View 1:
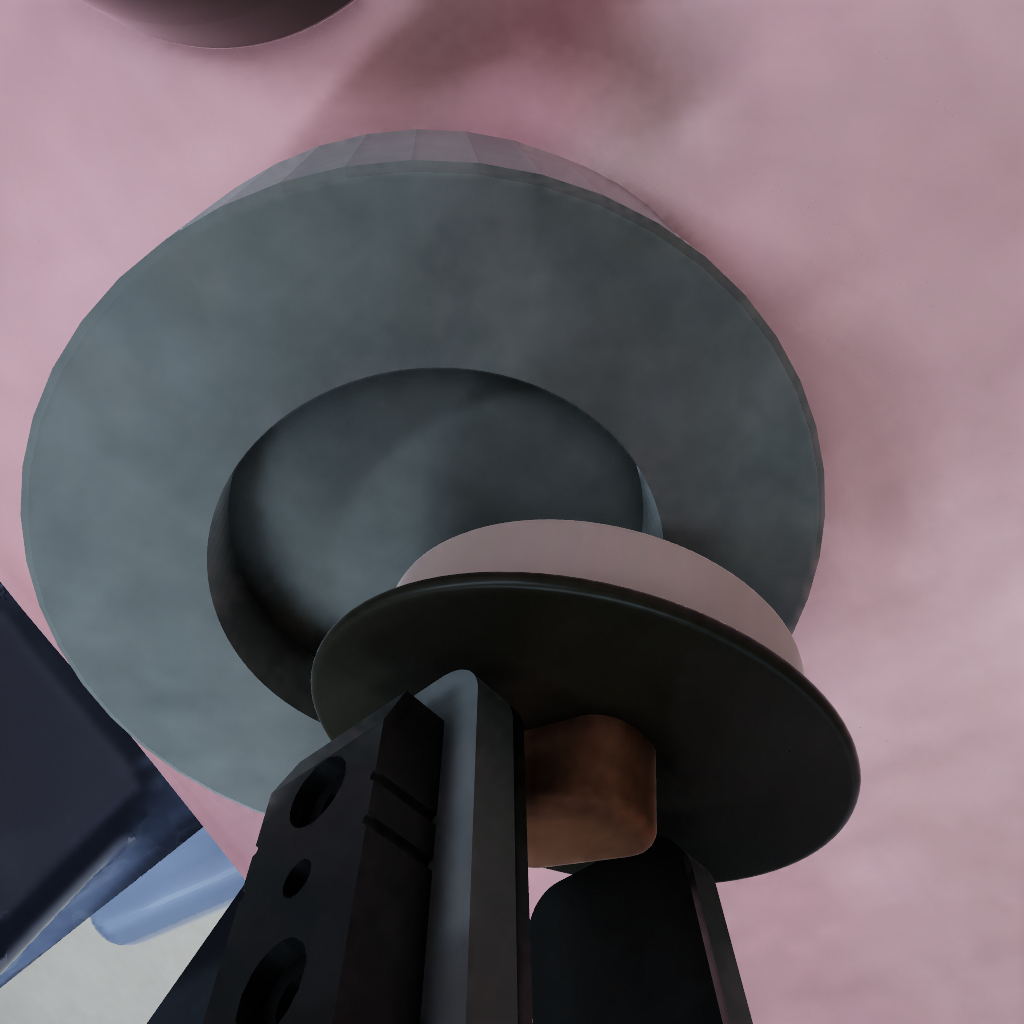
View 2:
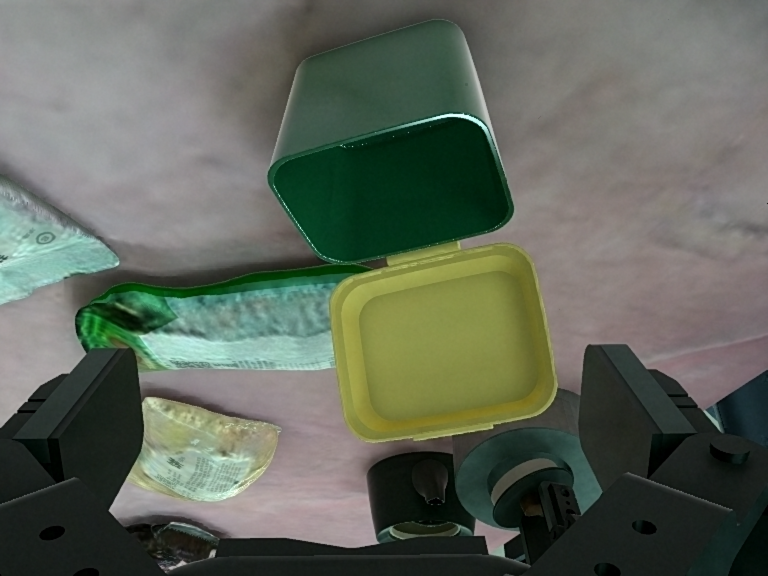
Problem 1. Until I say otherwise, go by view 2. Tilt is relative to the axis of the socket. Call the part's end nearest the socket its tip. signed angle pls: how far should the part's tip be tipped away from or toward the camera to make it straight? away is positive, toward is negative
+11.6°

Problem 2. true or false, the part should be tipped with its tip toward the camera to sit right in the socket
false

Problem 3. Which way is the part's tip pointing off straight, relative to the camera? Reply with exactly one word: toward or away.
toward

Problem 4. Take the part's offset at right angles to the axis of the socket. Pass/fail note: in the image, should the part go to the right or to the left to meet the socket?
To the right

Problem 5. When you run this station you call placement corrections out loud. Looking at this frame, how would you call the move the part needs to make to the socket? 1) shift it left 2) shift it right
2

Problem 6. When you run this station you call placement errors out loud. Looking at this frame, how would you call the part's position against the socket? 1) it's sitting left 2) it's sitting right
1

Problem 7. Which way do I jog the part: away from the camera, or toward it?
away

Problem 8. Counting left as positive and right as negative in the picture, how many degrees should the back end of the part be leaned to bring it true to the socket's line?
20.4°
